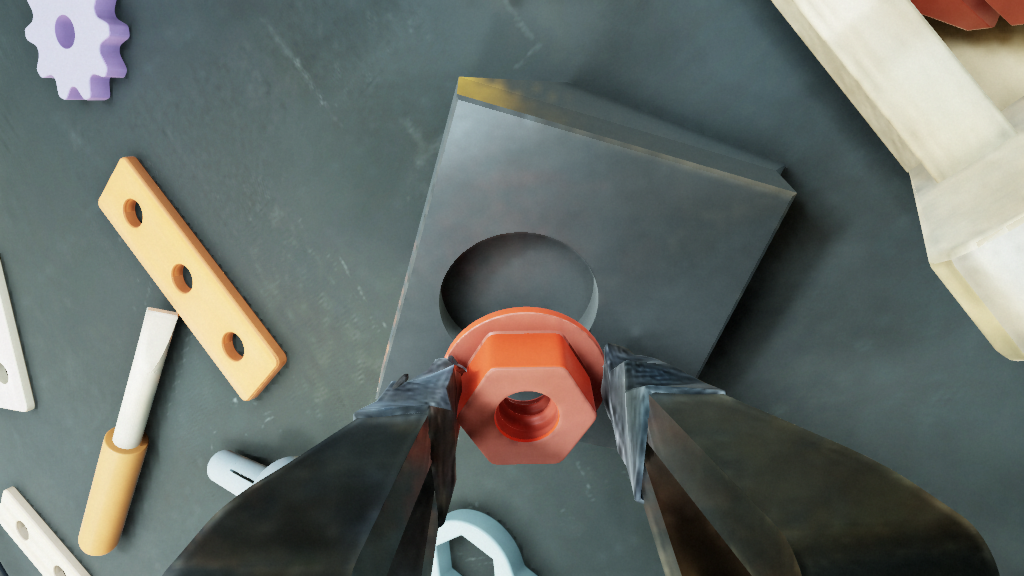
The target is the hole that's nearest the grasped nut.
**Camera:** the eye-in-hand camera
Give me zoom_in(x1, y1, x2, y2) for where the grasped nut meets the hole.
zoom_in(360, 150, 710, 500)
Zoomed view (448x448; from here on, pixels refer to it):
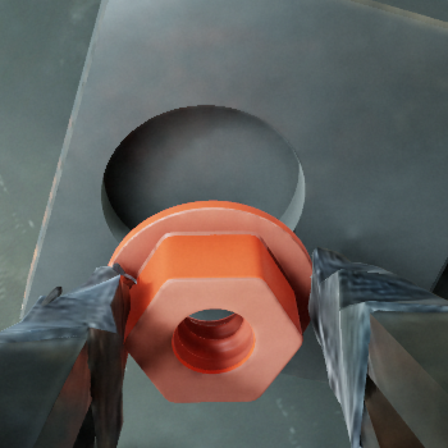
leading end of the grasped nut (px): [209, 288]
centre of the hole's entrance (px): [203, 197]
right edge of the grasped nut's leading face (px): [314, 280]
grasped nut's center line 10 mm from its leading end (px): [212, 327]
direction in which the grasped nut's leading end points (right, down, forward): [-0.03, -0.49, 0.87]
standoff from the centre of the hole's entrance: 24.5 mm
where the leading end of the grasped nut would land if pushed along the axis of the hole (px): [203, 208]
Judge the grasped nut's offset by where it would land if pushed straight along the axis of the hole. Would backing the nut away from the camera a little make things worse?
Yes
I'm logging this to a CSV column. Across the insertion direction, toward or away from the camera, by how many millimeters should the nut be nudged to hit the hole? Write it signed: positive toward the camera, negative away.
2.4
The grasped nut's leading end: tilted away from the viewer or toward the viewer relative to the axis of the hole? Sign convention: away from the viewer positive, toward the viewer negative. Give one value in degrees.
+1
